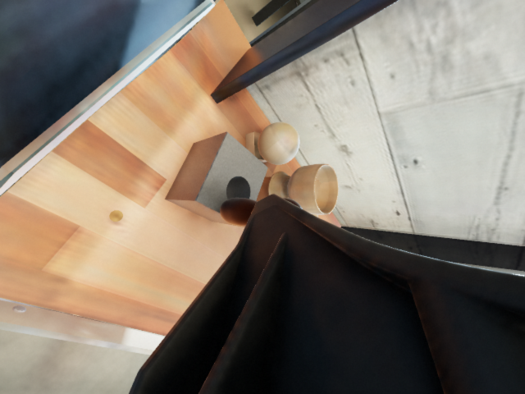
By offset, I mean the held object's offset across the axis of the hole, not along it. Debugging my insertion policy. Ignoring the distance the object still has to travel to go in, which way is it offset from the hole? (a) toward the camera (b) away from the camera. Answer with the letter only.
a

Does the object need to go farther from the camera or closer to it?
Farther from the camera, by 11.0 mm.

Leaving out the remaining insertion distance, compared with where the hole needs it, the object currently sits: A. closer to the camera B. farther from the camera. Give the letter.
A

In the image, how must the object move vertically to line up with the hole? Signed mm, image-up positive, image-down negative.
+14.7 mm

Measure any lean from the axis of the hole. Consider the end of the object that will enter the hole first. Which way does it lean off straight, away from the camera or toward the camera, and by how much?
Away from the camera, 13°
